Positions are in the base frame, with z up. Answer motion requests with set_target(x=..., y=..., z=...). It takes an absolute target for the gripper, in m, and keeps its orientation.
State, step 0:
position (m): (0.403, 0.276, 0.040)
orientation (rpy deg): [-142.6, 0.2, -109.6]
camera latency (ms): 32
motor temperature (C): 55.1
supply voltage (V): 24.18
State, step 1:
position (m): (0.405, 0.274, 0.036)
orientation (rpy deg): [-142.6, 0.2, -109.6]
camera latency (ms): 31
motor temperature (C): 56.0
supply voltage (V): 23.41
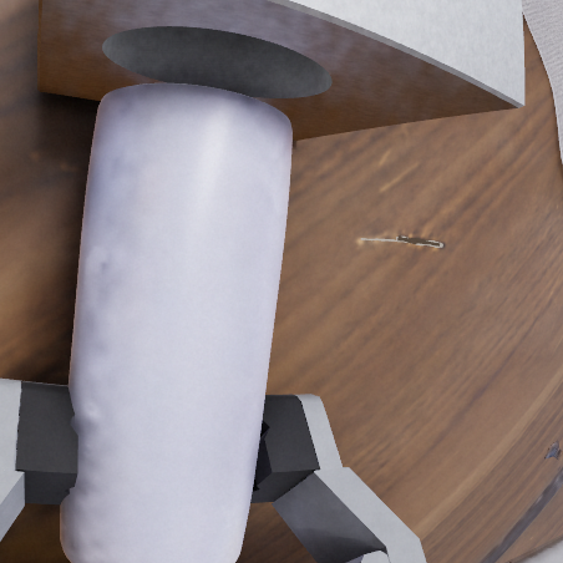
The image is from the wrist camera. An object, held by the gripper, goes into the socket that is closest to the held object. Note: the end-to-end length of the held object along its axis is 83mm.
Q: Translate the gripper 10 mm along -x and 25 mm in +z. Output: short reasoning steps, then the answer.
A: Now at (0.405, 0.274, 0.036)
Move by (-0.010, 0.000, 0.025)
x: 0.405 - 0.010 = 0.395
y: 0.274 + 0.000 = 0.274
z: 0.036 + 0.025 = 0.061
So: set_target(x=0.395, y=0.274, z=0.061)
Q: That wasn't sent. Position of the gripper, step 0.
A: (0.403, 0.276, 0.040)
